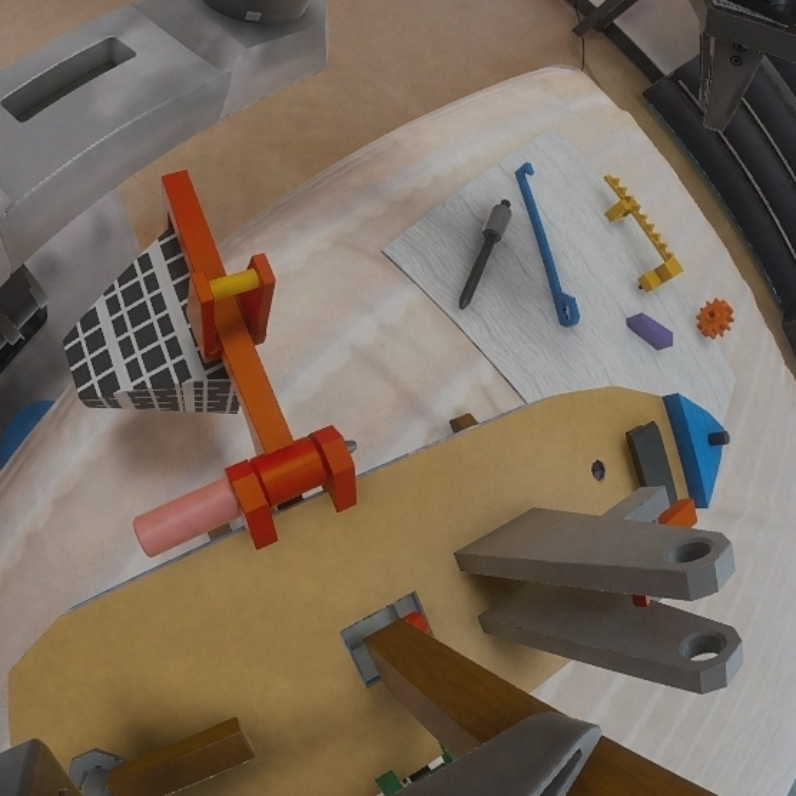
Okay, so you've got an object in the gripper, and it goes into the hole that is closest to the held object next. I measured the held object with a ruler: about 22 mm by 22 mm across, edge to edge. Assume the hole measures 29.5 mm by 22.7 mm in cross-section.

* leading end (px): [399, 647]
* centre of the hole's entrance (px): [391, 640]
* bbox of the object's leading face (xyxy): [361, 608, 434, 685]
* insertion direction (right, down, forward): [-0.37, 0.01, 0.93]
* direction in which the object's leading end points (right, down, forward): [-0.34, -0.04, 0.94]
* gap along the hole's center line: 2.7 mm
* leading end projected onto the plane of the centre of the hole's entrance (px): [396, 646]

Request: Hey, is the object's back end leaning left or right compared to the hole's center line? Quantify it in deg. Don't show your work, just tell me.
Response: left, 2 degrees

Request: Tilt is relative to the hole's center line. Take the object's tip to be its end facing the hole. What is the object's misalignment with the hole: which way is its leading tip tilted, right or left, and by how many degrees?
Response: Right, 2 degrees

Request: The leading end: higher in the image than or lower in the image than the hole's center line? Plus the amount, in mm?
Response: lower, 2.5 mm

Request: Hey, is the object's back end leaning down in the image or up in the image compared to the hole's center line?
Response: down

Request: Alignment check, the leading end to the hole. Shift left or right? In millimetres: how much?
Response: left, 2.0 mm

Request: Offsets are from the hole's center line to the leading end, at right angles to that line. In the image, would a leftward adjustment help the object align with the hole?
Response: Yes
